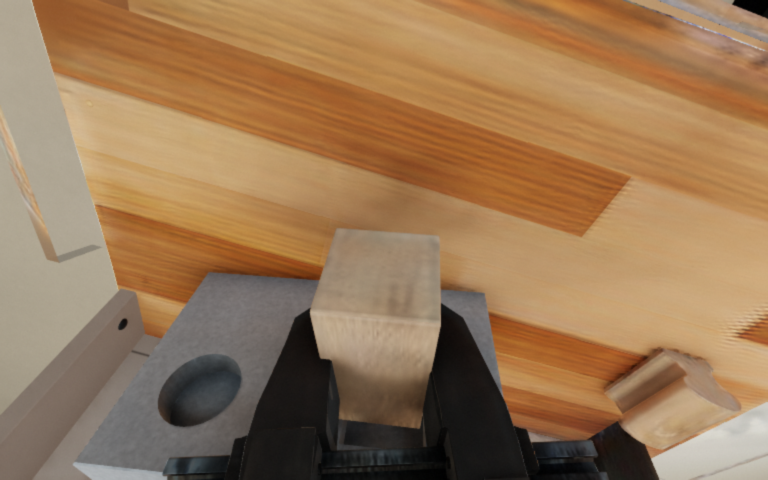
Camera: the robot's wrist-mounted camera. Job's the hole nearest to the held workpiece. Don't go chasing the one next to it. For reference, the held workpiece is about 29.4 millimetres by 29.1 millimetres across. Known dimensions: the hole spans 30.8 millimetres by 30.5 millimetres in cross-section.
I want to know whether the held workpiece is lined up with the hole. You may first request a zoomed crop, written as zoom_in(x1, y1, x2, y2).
zoom_in(180, 120, 540, 480)
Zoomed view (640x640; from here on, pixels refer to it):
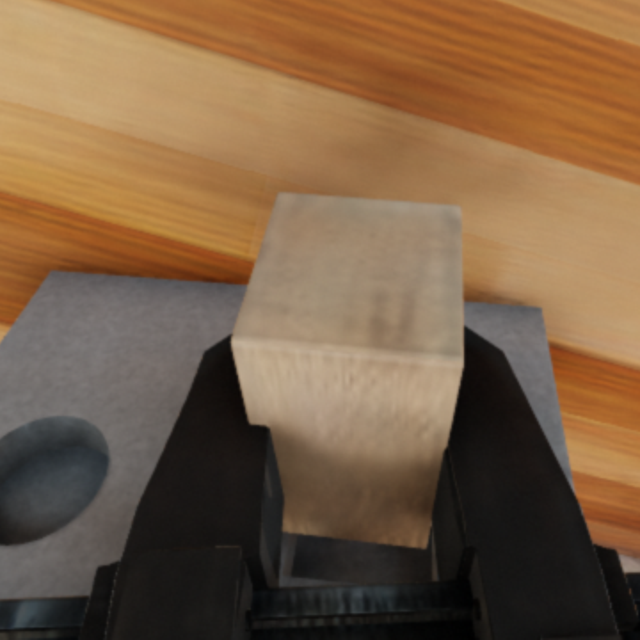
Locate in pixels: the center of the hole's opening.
[365, 507]
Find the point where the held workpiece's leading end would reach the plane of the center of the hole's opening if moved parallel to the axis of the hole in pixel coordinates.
[357, 497]
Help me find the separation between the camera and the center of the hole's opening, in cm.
14.9 cm
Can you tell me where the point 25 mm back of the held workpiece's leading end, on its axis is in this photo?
[358, 401]
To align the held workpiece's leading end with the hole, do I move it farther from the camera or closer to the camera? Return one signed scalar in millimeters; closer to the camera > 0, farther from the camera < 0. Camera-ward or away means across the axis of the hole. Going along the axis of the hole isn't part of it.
2
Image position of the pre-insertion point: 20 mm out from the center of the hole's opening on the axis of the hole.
[367, 455]
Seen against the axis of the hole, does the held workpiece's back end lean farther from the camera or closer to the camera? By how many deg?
5.1° closer
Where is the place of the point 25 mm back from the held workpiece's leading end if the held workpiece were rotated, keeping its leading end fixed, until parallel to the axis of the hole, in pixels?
[359, 390]
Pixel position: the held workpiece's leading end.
[358, 466]
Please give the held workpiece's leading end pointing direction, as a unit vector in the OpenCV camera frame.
[-0.01, 0.73, 0.68]
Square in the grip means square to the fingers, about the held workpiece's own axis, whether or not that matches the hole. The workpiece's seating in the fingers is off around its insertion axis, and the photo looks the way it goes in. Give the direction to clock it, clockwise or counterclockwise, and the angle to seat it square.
counterclockwise, 8.5°
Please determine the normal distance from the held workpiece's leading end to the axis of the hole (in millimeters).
3
